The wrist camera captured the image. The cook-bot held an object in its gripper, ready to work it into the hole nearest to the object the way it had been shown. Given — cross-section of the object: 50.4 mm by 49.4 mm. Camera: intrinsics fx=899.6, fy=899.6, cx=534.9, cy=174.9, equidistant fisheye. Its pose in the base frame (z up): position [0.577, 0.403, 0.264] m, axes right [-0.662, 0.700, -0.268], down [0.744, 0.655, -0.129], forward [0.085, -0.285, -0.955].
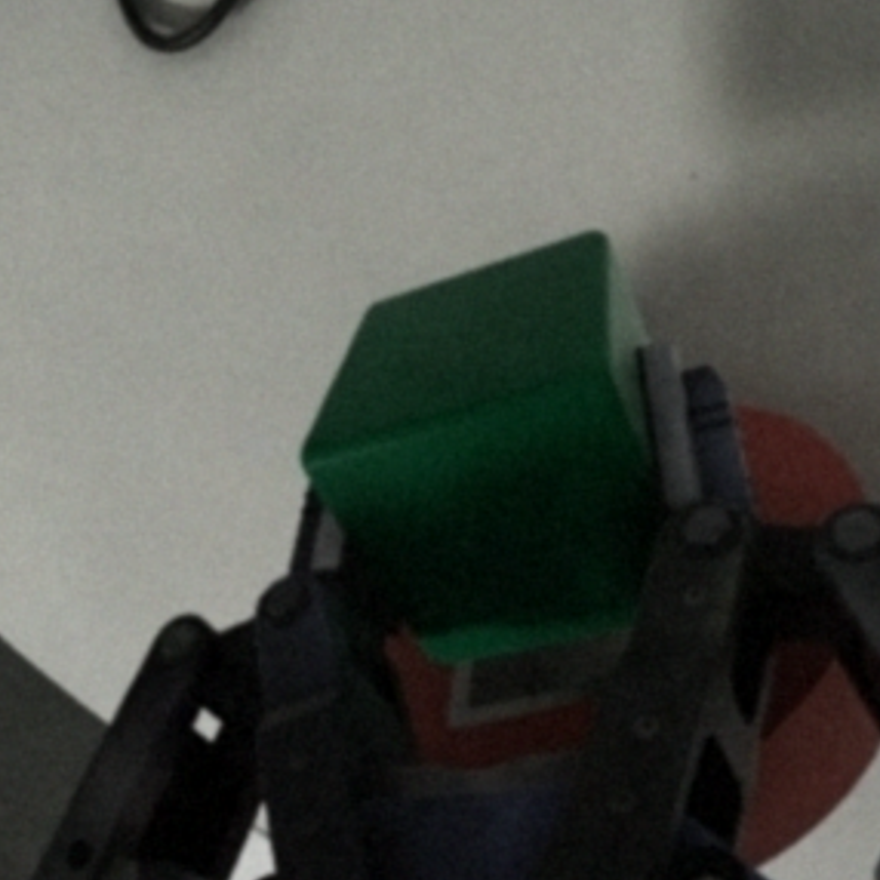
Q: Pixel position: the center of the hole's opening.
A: (591, 582)
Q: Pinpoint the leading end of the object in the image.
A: (570, 547)
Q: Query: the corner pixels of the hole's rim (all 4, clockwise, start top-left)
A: (492, 533), (698, 464), (723, 643), (466, 709)
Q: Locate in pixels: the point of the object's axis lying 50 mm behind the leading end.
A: (463, 333)
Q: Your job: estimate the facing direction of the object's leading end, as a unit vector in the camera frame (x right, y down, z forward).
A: [0.37, 0.88, 0.29]
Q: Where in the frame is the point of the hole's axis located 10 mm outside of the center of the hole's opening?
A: (570, 550)
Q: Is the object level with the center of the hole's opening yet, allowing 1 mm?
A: no
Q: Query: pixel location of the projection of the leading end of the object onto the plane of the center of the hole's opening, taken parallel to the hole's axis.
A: (600, 592)
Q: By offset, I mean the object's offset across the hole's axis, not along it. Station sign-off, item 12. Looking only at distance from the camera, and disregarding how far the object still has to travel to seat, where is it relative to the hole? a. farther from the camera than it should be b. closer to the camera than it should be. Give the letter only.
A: b
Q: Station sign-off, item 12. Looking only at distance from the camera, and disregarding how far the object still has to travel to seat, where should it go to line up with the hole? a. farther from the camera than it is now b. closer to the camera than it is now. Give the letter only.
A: a
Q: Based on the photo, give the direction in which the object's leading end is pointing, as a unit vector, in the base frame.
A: [0.44, 0.75, -0.49]
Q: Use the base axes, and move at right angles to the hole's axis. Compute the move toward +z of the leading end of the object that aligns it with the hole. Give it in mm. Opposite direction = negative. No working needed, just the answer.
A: -2.9
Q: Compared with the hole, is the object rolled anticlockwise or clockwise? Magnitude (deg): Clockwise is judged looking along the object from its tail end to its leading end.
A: 0°
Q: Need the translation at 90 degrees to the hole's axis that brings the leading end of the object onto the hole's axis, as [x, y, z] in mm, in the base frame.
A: [1.0, -2.3, -2.9]
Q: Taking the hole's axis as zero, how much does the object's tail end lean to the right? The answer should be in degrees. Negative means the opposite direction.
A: 4
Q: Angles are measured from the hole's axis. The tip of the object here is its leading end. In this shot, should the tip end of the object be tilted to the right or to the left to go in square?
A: It should be tilted to the right.
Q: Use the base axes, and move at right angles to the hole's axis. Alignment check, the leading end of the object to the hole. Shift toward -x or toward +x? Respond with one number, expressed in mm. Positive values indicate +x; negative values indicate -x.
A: 1.0
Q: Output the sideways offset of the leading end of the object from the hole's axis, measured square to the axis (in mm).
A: 3.8 mm
